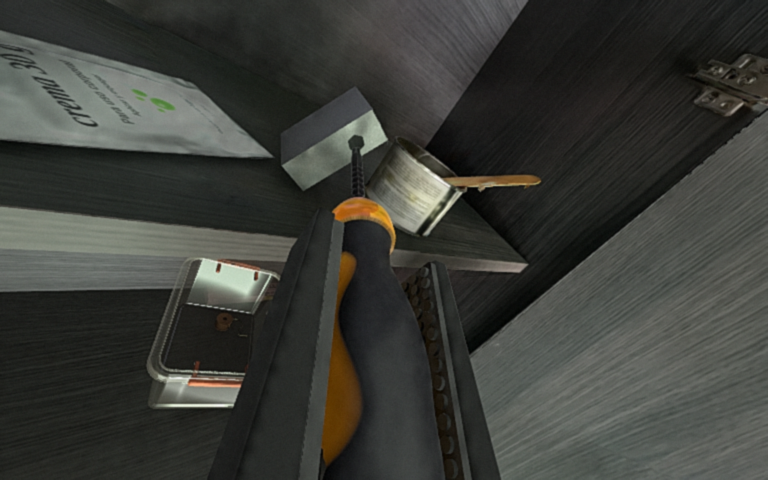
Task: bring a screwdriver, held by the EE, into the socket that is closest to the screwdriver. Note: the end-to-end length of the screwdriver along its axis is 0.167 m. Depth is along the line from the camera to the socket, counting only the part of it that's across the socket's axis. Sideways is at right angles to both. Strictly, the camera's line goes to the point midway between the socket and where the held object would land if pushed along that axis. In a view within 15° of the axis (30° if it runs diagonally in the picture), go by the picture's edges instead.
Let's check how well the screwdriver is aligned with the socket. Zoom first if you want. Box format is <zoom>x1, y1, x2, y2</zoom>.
<zoom>310, 110, 410, 210</zoom>
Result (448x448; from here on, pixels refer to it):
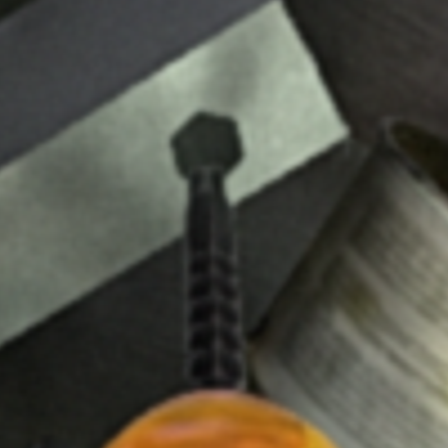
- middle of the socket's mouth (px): x=207, y=148
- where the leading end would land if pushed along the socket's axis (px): x=200, y=155
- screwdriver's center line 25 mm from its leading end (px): x=210, y=266
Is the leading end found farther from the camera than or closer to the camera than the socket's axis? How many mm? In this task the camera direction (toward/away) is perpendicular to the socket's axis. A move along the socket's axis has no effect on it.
0 mm
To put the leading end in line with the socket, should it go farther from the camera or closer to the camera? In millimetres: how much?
0 mm
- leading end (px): x=207, y=168
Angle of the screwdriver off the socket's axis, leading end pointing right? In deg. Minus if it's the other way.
10
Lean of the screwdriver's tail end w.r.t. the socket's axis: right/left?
left
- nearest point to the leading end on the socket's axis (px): x=214, y=162
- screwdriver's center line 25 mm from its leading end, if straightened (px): x=250, y=260
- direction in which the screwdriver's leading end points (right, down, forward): [-0.08, -0.66, 0.74]
